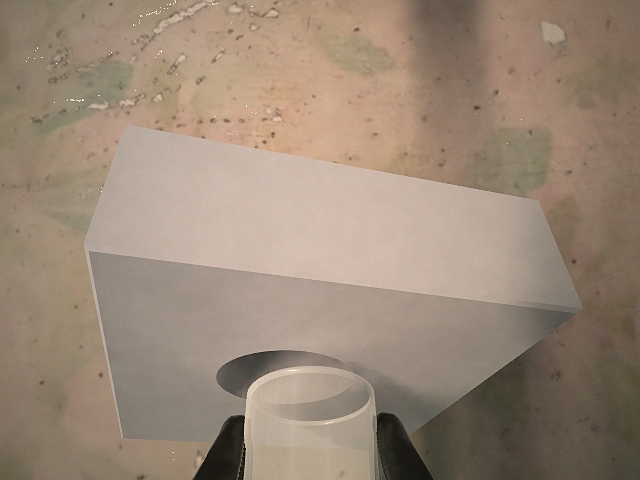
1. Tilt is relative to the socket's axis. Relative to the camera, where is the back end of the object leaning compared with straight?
Toward the camera

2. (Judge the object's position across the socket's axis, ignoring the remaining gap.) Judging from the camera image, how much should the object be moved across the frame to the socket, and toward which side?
5.1 mm toward the left

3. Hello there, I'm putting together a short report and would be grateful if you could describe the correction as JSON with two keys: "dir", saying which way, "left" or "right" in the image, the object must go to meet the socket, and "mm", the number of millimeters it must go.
{"dir": "left", "mm": 5.1}
